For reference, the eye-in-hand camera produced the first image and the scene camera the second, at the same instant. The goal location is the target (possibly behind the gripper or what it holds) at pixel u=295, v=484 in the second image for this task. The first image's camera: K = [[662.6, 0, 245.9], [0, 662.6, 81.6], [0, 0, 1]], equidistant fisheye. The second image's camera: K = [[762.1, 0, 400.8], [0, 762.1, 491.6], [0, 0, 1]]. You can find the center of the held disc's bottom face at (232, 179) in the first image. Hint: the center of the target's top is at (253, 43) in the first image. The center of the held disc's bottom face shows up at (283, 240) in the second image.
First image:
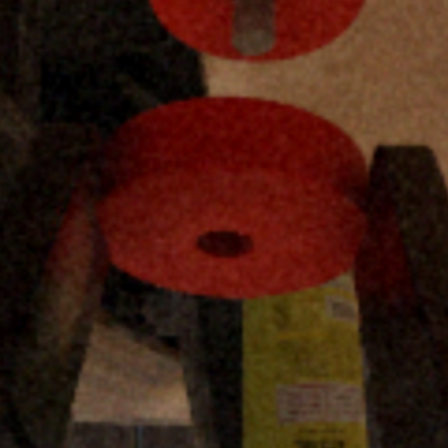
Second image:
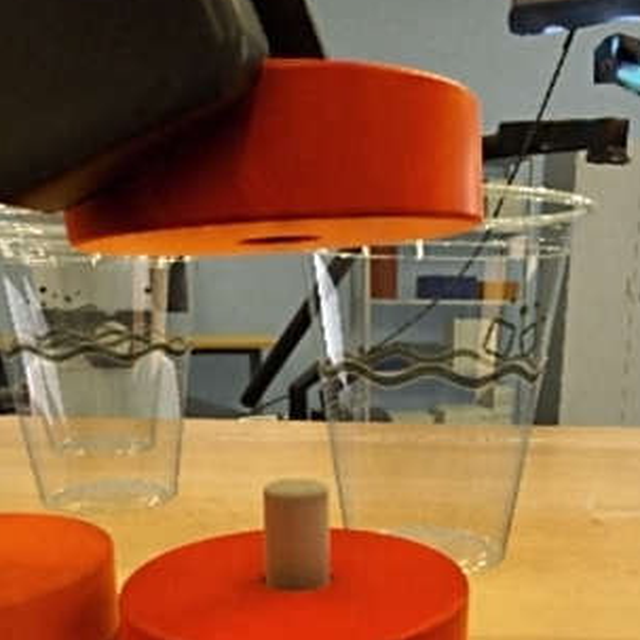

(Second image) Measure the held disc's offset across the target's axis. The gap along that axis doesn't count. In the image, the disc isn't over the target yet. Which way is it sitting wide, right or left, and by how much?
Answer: Left, 0.7 mm
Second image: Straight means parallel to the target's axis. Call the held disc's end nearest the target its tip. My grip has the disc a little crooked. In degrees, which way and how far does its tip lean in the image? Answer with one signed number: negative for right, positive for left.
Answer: -5°
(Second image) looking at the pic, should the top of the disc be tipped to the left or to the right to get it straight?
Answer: right
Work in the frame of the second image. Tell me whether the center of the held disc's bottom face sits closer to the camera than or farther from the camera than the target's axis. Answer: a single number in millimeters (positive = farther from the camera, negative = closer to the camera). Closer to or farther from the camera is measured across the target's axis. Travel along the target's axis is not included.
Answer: -2.6
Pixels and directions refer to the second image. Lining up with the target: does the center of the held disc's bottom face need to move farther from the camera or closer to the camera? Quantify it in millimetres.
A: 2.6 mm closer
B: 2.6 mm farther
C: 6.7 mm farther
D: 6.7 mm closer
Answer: B
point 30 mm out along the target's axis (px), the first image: (252, 220)
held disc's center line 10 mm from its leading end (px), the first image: (230, 244)
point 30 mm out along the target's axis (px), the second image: (289, 174)
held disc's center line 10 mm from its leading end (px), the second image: (272, 123)
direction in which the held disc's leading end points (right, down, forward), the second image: [0.06, 0.97, 0.25]
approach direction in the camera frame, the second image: [-0.02, 0.97, 0.25]
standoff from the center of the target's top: 23.9 mm
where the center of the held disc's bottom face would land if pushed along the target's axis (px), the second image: (289, 491)
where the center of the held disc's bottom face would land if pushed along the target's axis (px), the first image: (236, 43)
